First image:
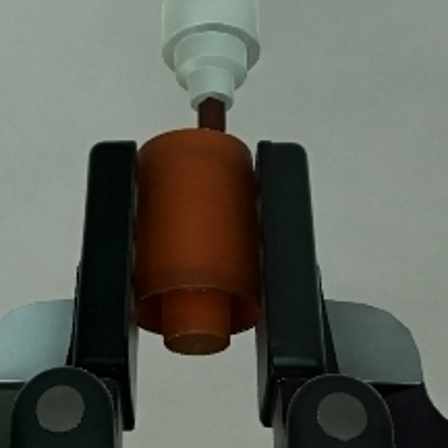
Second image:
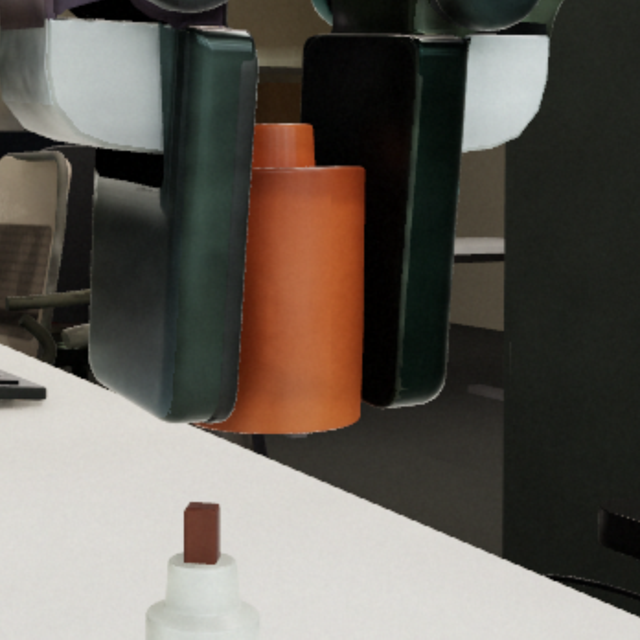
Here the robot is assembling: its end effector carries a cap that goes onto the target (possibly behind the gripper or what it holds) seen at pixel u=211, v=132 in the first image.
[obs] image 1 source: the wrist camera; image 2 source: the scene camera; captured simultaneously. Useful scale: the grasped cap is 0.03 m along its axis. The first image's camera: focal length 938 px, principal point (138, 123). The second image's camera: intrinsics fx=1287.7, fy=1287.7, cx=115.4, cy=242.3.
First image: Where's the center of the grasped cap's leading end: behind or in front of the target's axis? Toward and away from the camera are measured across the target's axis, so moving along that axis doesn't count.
in front
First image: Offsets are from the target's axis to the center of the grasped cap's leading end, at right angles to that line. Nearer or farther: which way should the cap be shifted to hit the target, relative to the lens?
Farther
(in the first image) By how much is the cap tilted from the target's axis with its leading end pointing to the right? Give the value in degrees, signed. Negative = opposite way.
-1
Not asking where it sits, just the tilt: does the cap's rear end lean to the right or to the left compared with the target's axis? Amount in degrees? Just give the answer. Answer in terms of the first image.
right, 1°
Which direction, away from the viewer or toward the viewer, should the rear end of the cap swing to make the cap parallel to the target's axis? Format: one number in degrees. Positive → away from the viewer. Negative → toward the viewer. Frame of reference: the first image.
0
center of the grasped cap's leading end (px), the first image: (193, 158)
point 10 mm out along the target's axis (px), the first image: (212, 183)
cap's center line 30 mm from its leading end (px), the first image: (196, 343)
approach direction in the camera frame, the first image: [0.03, -0.84, 0.55]
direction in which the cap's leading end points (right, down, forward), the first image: [0.02, -0.84, 0.55]
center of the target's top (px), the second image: (202, 505)
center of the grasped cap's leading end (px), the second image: (271, 417)
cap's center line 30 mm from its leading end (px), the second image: (267, 127)
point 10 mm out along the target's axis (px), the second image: (201, 415)
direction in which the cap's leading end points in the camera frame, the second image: [0.02, 1.00, 0.05]
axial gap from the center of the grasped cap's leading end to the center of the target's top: 11.1 mm
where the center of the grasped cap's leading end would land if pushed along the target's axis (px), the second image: (271, 523)
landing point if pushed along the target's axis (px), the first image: (193, 100)
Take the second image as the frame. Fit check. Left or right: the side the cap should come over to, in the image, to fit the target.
Left
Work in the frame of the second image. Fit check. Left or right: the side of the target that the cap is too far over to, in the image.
Right
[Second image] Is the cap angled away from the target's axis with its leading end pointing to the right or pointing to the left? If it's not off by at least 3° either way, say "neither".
neither
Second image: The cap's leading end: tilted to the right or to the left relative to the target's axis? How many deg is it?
right, 1°
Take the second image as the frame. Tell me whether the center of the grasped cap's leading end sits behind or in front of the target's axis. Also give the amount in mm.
in front, 7.3 mm
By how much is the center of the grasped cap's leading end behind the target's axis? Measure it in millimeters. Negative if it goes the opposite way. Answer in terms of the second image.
-7.3
